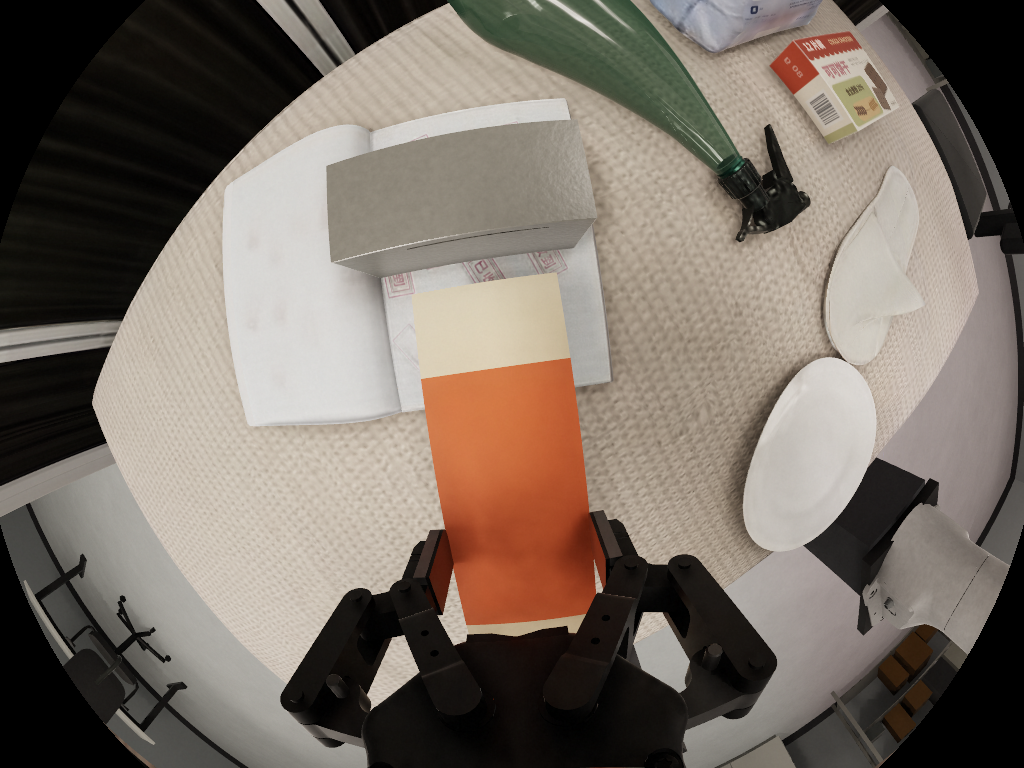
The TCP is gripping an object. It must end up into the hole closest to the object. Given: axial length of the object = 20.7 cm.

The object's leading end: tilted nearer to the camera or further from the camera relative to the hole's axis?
Further
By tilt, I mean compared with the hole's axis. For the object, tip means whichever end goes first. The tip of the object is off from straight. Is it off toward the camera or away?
away
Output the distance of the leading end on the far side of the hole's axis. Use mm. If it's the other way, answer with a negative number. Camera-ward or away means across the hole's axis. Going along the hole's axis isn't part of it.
-5.4
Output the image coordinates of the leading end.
[482, 282]
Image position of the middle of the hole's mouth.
[476, 236]
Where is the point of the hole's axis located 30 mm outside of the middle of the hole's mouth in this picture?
[484, 297]
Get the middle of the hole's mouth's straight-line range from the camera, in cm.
17.8 cm
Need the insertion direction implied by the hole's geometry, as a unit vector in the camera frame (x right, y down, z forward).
[-0.13, -0.98, -0.16]
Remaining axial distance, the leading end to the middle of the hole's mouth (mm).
23.4 mm
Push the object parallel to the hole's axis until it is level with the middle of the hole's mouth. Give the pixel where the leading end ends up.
[476, 233]
